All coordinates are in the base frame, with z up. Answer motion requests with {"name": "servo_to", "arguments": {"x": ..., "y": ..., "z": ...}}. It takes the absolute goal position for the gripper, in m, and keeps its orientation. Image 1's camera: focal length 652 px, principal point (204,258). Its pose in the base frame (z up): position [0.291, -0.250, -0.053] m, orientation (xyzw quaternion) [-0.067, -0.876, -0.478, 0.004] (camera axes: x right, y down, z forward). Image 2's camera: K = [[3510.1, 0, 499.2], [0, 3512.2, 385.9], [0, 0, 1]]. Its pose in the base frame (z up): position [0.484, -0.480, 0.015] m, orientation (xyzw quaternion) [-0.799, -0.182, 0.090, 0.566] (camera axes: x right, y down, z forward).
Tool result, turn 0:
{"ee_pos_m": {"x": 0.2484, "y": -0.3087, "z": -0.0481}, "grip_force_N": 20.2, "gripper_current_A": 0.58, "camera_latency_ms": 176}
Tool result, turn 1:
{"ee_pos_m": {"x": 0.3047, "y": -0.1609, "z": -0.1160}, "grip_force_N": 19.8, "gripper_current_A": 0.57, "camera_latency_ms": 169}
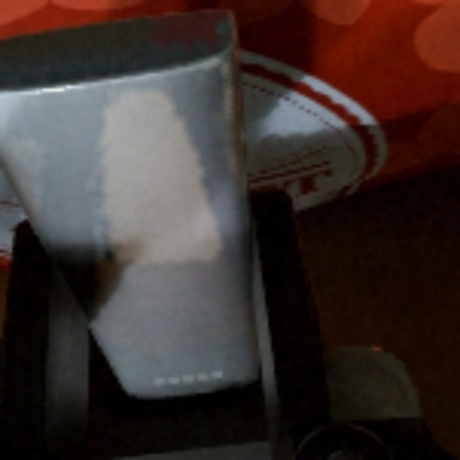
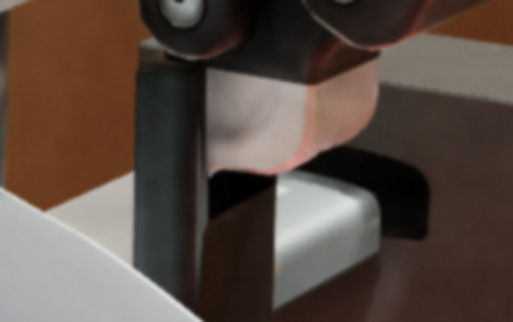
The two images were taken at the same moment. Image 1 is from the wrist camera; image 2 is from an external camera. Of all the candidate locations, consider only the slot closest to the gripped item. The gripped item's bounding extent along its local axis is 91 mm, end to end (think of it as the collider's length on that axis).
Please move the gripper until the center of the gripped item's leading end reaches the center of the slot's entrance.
{"name": "servo_to", "arguments": {"x": 0.3093, "y": -0.1592, "z": -0.1132}}
